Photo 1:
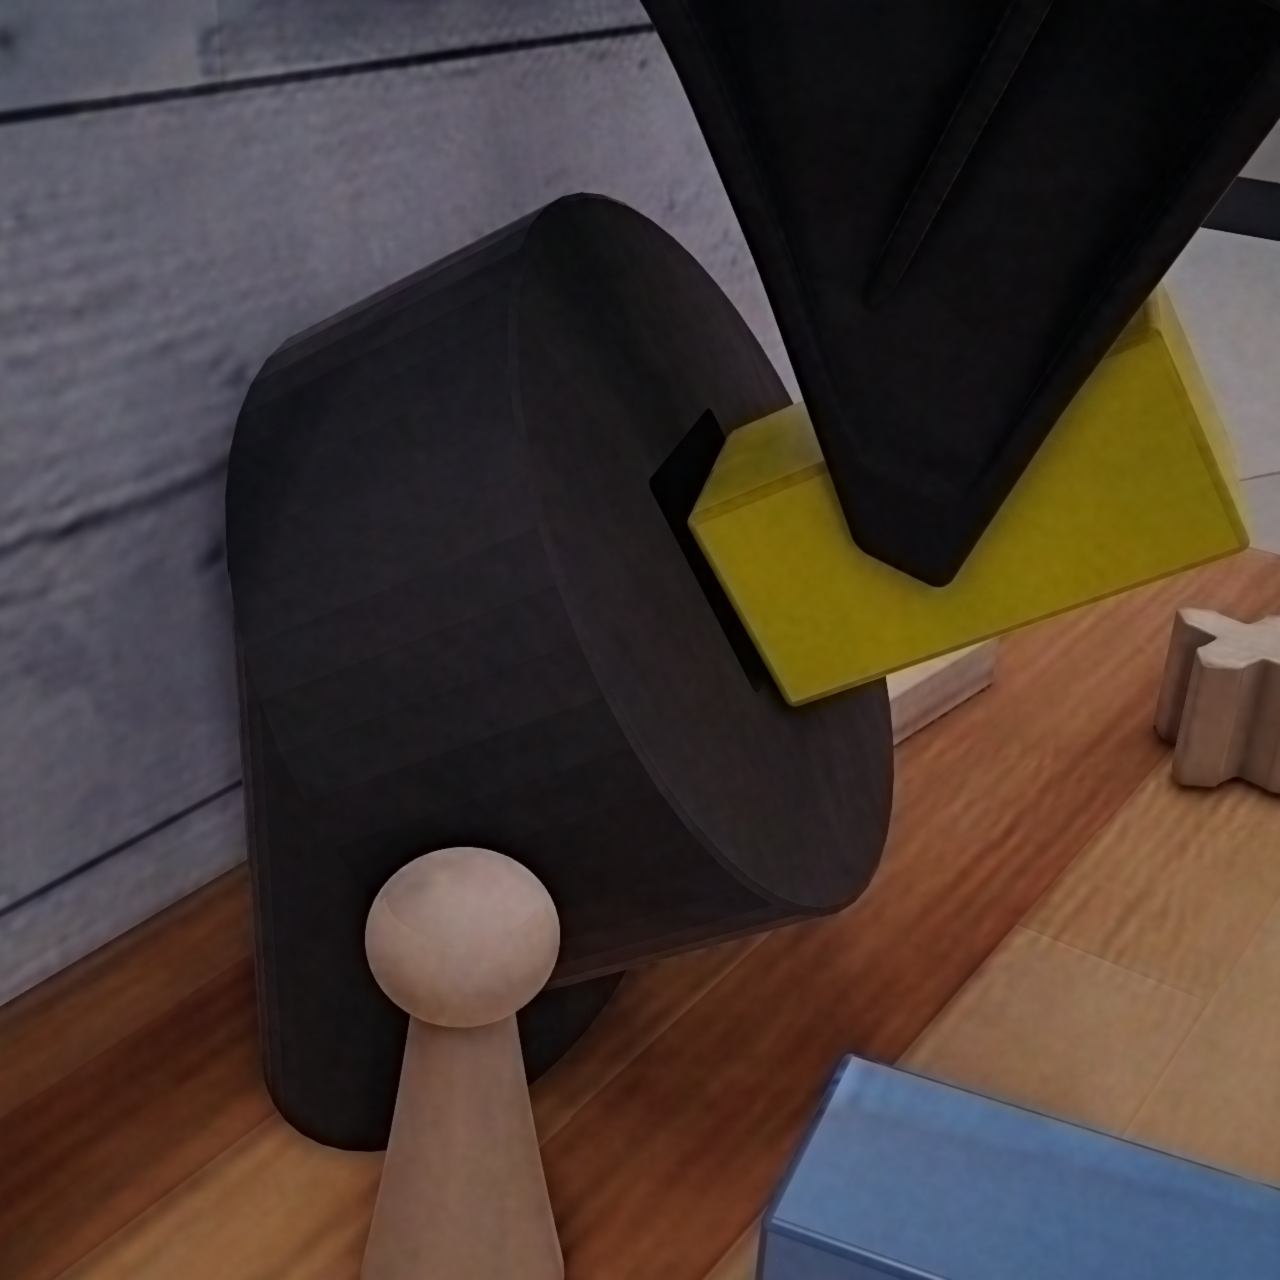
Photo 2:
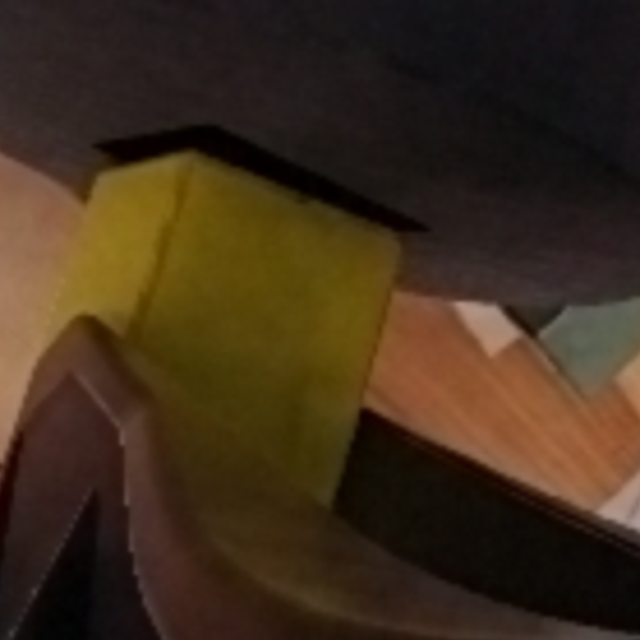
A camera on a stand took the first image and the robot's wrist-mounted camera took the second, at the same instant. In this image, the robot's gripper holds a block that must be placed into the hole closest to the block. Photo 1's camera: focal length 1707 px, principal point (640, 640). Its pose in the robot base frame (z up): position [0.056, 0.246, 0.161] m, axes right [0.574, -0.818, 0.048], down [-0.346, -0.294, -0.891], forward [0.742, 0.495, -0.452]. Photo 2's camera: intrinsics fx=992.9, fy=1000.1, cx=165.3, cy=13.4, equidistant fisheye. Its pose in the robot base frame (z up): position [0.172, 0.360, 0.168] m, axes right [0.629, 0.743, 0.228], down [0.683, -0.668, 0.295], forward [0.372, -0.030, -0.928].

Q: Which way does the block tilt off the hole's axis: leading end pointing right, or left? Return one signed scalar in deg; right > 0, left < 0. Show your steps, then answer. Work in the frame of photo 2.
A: Leading end at (245, 200)
20 mm back along its center line: (196, 361)
If it were straight, that would be at (193, 360)
The difference has a component of 3.5 px right
At about 8.63 px/mm, that's 3.5 / 8.63 = 0.4 mm
Its tail end leans asin(0.4 / 20) = 1° that way, so its leading end points left
Answer: -1

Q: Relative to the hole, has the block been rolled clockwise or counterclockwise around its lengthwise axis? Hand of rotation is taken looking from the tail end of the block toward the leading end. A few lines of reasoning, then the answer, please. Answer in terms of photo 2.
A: Across its leading end, its midline runs from (138, 157) to (343, 238)
Matched to the hole, that would run from (142, 156) to (337, 238)
So it's rolled about 5° counterclockwise
Answer: counterclockwise

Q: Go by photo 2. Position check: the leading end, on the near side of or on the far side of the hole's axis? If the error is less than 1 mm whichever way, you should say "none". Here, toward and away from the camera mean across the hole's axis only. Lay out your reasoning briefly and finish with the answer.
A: Photo 2: leading end at (245, 200), hole at (252, 187)
Photo 1: leading end at (756, 567), hole at (732, 545)
Let g be the gap along the axis, d the offset away from photo 2's camera, and s the offset to the right in photo 2
s ≈ -0.3 mm
In photo 2 it looks 1.8 mm out along the axis: 0.98 g + 0.22 d = 1.8
In photo 1 it looks 3.9 mm across the axis (down is positive): 0.71 d - 0.71 s = 3.9
Solving: g = 0.7 mm, d = 5.2 mm
Answer: far side

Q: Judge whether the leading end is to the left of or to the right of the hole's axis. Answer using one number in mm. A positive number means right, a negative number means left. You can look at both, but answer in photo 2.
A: -0.3

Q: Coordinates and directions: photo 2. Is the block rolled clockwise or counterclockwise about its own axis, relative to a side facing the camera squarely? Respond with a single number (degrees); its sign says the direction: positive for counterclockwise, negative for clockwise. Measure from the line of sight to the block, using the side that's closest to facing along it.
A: -25

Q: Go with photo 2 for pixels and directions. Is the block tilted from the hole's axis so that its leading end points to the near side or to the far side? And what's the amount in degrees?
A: 0 degrees

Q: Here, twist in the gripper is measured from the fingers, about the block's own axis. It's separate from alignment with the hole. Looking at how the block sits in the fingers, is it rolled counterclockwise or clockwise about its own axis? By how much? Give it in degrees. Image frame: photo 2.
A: counterclockwise, 1 degree
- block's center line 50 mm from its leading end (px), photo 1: (1120, 426)
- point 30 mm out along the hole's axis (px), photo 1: (943, 463)
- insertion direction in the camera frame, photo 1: [-0.85, 0.31, 0.43]
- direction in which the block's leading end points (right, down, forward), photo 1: [-0.85, 0.32, 0.42]
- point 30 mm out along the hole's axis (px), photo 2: (169, 438)
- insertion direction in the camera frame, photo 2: [0.32, -0.88, 0.35]
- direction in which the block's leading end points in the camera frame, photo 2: [0.30, -0.89, 0.35]
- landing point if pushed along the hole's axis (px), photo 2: (247, 195)
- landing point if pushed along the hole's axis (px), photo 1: (751, 569)

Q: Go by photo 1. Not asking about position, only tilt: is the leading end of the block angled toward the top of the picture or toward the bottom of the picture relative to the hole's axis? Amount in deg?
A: down, 1 degree

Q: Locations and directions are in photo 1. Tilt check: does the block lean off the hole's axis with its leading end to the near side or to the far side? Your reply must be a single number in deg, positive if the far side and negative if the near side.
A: -1
